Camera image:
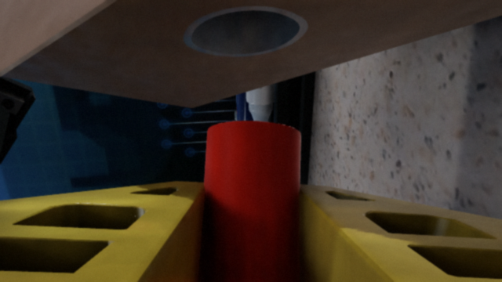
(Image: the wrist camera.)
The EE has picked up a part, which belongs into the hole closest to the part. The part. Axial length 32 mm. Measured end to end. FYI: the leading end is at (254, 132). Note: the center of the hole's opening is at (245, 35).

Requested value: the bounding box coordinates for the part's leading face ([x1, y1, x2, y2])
[207, 120, 301, 142]

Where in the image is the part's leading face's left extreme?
(207, 131)

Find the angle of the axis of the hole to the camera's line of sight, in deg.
67

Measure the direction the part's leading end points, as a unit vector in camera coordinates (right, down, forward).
[0.04, -0.98, 0.22]

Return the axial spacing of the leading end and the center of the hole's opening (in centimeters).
1.7

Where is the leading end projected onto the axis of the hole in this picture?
(253, 132)

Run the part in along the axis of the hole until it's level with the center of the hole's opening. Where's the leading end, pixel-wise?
(246, 36)

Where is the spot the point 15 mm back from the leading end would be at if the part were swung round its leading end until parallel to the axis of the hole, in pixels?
(261, 224)

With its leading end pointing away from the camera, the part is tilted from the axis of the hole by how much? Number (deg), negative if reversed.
5

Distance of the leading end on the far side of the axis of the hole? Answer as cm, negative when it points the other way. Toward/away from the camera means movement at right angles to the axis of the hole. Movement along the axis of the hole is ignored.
0.1

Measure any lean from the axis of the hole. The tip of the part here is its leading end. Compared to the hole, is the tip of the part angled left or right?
Right.

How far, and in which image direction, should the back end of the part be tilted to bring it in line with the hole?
7° to the right

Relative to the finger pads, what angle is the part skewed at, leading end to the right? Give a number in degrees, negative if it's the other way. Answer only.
-1
